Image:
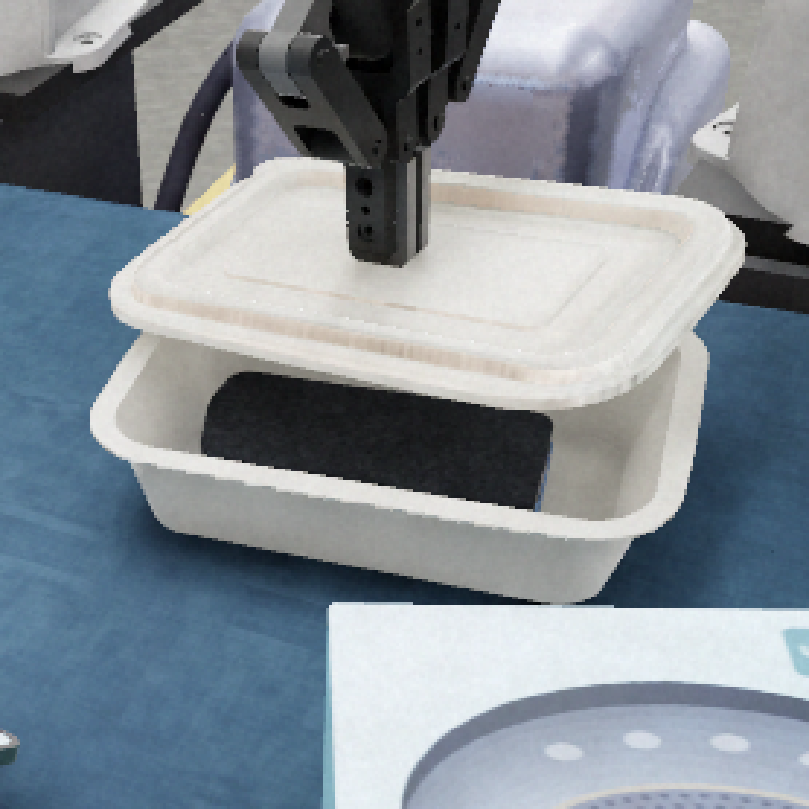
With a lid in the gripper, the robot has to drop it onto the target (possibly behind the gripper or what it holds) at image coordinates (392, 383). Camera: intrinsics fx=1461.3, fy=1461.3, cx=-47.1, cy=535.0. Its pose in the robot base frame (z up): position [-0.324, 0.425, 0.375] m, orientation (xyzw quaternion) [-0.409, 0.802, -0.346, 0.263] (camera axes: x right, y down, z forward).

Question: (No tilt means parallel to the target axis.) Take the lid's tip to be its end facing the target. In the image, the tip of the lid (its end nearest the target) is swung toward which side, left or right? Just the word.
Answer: right

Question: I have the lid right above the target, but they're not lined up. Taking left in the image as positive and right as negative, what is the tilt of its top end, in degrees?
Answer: 5°

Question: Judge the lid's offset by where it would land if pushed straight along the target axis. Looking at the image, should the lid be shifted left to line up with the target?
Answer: Yes

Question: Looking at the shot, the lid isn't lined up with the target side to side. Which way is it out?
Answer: Right

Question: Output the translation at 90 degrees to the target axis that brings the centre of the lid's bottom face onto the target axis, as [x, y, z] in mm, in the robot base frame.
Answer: [-17.7, 22.5, 0.0]

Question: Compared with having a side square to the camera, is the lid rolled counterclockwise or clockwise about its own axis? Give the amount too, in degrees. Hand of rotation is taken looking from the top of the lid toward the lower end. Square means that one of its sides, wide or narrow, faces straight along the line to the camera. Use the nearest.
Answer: 30° clockwise

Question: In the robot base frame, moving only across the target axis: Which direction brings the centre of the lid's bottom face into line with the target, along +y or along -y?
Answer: +y

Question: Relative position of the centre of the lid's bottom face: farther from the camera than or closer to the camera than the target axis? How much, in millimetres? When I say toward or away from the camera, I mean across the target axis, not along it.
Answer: 28.6 mm farther

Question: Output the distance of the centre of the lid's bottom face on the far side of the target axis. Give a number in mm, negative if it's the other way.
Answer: 28.6

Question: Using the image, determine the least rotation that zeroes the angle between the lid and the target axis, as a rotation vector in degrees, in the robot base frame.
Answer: [2, -5, 0]

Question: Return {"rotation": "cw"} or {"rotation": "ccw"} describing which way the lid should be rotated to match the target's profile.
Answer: {"rotation": "ccw"}

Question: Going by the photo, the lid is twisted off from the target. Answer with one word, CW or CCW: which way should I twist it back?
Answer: CCW
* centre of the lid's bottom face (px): (406, 272)
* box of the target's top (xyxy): [96, 269, 708, 535]
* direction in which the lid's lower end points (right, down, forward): [0.21, 0.80, 0.57]
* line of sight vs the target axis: 56°
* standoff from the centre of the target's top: 25.1 mm
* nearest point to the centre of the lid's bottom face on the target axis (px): (395, 317)
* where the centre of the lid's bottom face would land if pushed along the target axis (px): (402, 337)
